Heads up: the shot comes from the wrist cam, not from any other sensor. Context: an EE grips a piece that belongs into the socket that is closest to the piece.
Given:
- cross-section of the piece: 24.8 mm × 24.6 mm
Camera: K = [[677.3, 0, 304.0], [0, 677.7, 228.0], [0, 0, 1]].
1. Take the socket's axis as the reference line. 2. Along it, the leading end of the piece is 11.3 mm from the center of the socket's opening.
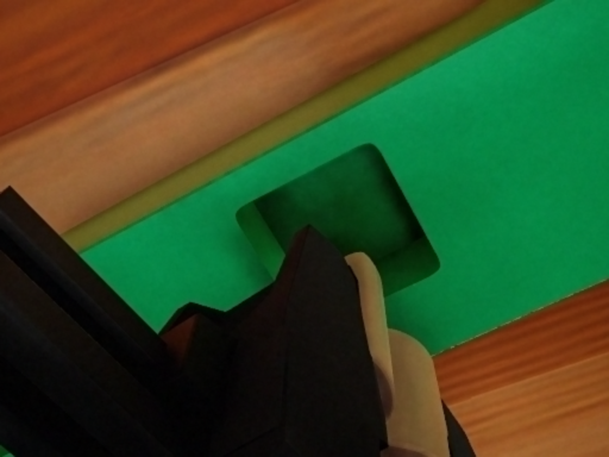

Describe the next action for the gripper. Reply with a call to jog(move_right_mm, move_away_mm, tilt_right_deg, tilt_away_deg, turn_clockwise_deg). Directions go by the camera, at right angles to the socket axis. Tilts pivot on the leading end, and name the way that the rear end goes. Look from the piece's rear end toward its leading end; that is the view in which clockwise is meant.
jog(2.1, -11.5, 1, -4, 1)
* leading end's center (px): (331, 338)
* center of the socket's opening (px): (339, 241)
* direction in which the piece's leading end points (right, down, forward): [0.04, -0.45, 0.89]
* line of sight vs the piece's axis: 36°
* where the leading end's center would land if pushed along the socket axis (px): (330, 303)
